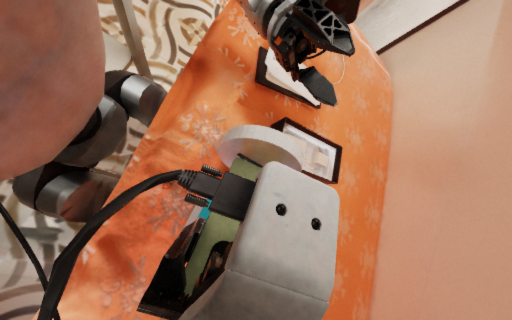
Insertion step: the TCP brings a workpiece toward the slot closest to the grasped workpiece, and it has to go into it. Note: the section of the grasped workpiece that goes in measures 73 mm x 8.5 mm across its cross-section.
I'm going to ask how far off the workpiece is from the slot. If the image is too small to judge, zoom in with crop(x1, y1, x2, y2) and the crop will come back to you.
crop(210, 120, 310, 220)
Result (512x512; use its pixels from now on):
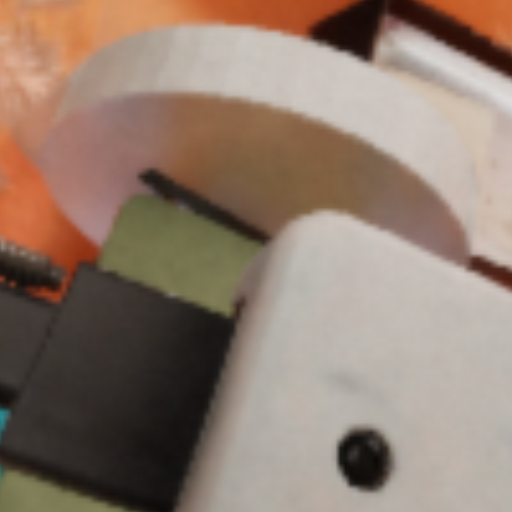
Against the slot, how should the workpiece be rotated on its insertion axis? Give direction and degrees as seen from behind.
Clockwise 14.9°
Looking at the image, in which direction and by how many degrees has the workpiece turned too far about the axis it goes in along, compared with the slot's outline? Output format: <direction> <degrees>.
counterclockwise 14.9
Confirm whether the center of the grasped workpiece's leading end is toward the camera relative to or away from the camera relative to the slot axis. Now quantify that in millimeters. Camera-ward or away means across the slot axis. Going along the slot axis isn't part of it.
Hard to tell from this view: probably between 12.0 mm toward and 2.0 mm away. A closer look or another angle would help.
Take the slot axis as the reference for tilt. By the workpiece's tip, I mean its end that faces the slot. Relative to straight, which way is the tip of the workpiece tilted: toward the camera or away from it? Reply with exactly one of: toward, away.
away
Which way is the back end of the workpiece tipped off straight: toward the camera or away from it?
The back end is tipped toward the camera.
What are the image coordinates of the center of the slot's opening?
(247, 232)
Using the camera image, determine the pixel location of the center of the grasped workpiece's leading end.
(243, 243)
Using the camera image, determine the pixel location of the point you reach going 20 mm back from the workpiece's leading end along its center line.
(226, 298)
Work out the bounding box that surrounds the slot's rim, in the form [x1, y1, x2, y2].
[134, 166, 350, 288]
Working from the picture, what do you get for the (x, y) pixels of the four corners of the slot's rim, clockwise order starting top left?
(134, 177), (150, 166), (350, 282), (330, 288)
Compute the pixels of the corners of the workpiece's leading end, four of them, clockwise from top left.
(142, 186), (350, 282), (337, 295), (134, 202)
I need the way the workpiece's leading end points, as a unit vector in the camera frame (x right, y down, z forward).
[0.24, -0.73, 0.65]
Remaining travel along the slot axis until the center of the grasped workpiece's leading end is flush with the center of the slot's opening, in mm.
5.7 mm
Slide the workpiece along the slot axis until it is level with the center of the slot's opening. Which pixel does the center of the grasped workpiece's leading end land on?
(248, 226)
